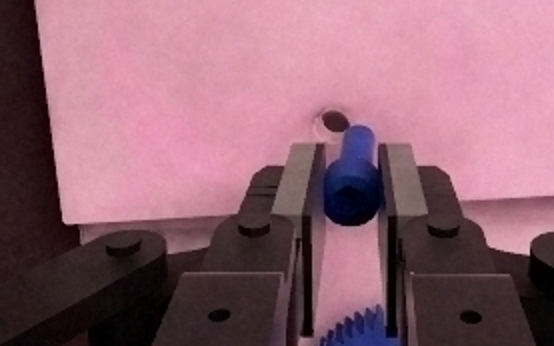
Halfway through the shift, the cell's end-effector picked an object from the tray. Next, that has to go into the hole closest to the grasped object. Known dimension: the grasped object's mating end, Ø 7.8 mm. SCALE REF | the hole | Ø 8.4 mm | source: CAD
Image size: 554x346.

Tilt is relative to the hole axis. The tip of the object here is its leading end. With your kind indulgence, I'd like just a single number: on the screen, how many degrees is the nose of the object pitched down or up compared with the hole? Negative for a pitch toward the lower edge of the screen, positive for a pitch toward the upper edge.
+15°
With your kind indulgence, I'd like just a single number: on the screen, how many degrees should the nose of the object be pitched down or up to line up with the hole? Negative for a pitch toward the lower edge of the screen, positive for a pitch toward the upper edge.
-15°
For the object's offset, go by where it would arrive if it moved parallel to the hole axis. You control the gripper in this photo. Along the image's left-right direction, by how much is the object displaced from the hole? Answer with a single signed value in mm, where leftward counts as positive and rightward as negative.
-7.8 mm
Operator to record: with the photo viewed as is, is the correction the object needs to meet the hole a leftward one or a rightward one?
Leftward
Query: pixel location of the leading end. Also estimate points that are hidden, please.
(359, 138)
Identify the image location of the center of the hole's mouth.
(332, 127)
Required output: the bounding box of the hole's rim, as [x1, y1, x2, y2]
[316, 111, 348, 143]
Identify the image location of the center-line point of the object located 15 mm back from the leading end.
(354, 171)
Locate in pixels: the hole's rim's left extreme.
(316, 127)
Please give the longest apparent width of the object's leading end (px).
33
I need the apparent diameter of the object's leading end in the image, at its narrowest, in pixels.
29
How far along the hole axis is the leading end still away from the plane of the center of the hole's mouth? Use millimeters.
Unclear when looking along the axis: probably 2 to 22 mm. A side view would settle it.
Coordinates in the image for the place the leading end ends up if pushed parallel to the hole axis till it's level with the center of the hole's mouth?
(363, 125)
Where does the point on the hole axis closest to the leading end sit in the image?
(326, 141)
